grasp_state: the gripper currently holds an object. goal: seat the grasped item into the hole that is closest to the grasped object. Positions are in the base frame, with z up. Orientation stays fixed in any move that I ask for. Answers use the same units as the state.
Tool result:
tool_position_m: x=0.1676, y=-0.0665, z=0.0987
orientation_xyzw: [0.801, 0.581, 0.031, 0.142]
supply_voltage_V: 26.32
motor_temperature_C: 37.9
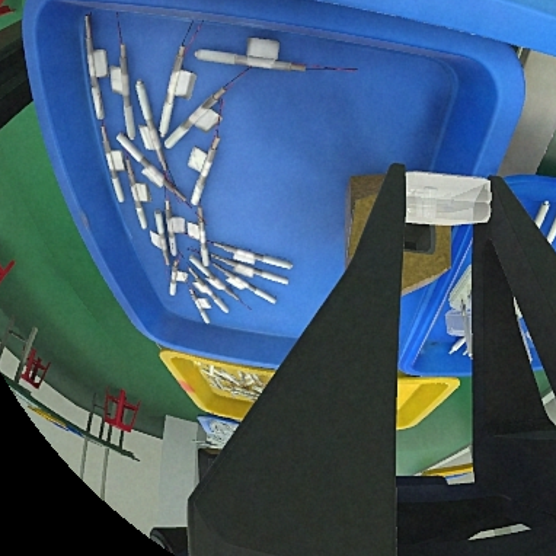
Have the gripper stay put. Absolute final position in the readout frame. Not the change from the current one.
x=0.1676, y=-0.0665, z=0.0987
